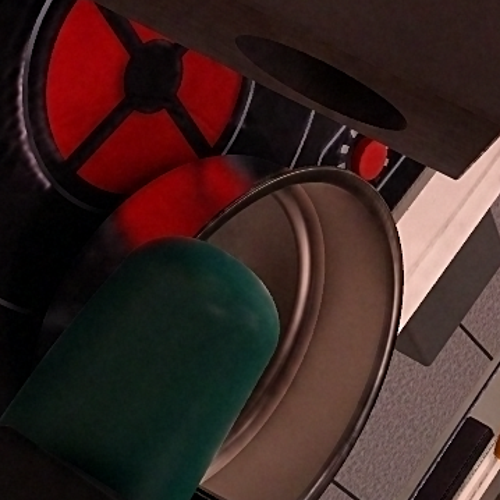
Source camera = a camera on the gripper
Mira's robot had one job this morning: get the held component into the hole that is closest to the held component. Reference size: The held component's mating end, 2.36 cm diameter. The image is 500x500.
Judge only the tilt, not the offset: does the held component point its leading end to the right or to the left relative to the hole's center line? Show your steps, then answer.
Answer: Leading end at x=229, y=253
30 mm back along its center line: x=106, y=455
If it were straight, that would be at x=117, y=461
The difference has a component of 12.7 px to the left
At about 7.86 px/mm, that's 12.7 / 7.86 = 1.6 mm
Its back end leans asin(1.6 / 30) = 3° that way, so its leading end points to the right
=> Right

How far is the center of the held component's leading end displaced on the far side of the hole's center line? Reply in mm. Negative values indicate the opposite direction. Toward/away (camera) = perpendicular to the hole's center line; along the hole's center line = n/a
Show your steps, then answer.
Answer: Leading end at x=229, y=253, hole at x=319, y=84
Gap along the axis ≈ 25.8 mm
Pushed straight in, it lands at x=321, y=81
Its miss has a component of 2.9 px nearer to the camera
Scale that way ≈ 1.54 px/mm
Offset = 2.9 / 1.54 = 1.9 mm
=> -1.9

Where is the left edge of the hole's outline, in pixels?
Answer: x=234, y=40

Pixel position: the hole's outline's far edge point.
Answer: x=311, y=99

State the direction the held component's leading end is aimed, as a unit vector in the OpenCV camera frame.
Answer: [0.52, -0.85, 0.08]
